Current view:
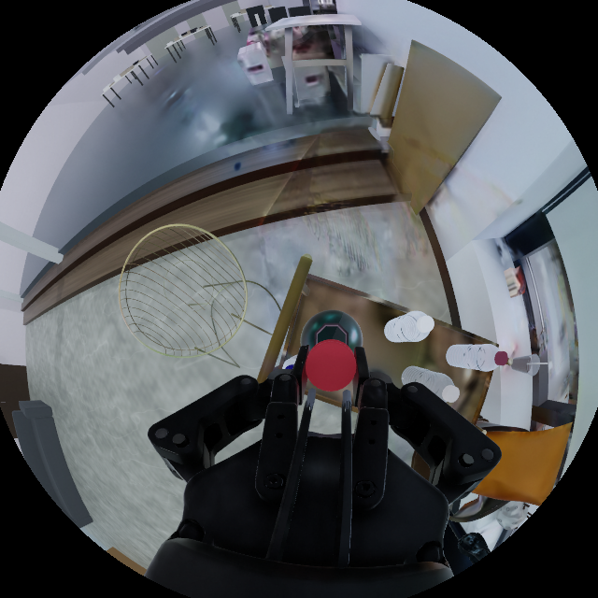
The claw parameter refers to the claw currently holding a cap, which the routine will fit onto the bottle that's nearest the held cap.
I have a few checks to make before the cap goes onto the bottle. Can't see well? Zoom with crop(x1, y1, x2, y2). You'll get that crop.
crop(260, 300, 410, 450)
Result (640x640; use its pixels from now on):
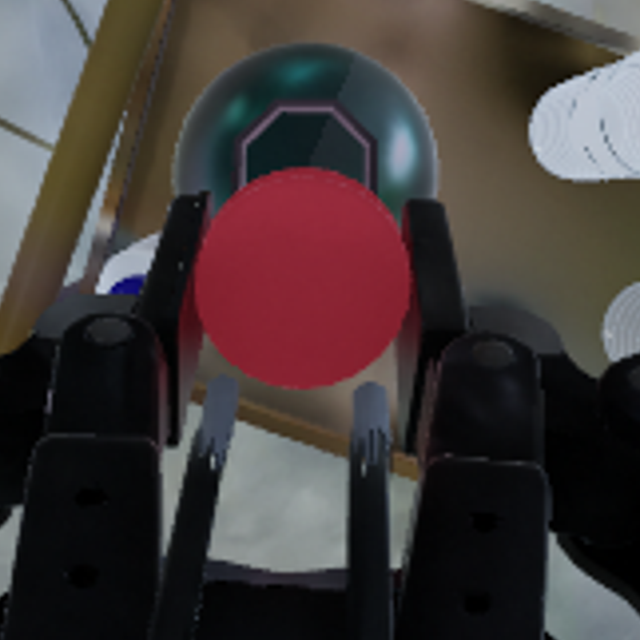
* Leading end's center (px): [303, 271]
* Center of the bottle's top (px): [305, 170]
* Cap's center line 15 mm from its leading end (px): [302, 280]
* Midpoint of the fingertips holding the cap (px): [304, 250]
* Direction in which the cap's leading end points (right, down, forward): [0.15, 0.20, 0.97]
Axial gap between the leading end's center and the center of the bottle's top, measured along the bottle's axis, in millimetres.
Hard to tell when looking along the axis: roughly 5 to 21 mm. A look from the side would settle it.
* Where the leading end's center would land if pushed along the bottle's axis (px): [303, 266]
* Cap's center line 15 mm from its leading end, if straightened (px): [301, 281]
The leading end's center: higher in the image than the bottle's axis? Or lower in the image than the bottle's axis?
Lower
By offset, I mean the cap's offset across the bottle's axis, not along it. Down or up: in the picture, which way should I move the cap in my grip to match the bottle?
up
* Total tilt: 1 degree
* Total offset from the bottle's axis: 16.1 mm
